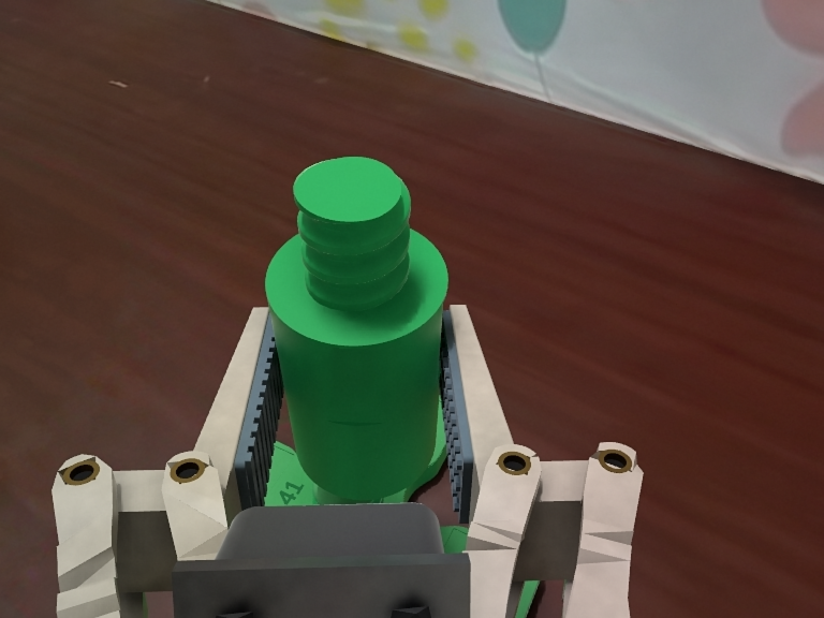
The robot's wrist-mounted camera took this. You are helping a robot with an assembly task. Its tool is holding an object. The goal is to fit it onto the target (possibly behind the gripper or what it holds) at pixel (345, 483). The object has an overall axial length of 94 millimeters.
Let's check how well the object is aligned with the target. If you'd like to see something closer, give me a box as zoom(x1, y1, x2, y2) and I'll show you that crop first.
zoom(170, 210, 480, 520)
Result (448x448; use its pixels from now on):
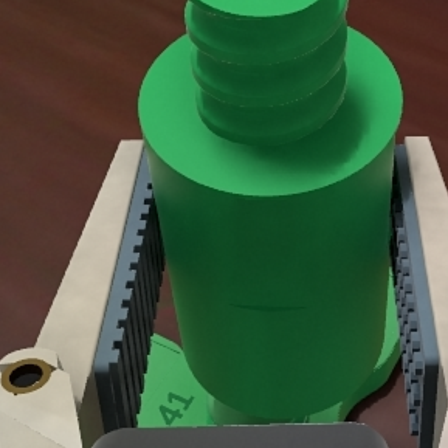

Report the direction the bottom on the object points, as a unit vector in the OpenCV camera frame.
[-0.02, 0.68, 0.73]

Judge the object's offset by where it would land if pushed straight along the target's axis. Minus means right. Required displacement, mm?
8.2 mm

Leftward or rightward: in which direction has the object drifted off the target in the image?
Rightward

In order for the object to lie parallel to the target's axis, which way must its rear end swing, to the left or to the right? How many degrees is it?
left, 1.5°

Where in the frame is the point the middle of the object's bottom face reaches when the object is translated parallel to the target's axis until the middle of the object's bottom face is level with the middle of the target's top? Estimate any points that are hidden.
(290, 390)

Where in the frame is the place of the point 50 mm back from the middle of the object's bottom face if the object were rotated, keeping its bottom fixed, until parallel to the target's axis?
(267, 165)

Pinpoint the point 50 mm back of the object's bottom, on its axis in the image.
(275, 165)

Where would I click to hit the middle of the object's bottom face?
(283, 326)

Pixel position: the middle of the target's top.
(253, 394)

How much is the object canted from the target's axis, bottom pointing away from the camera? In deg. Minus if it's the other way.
0.4
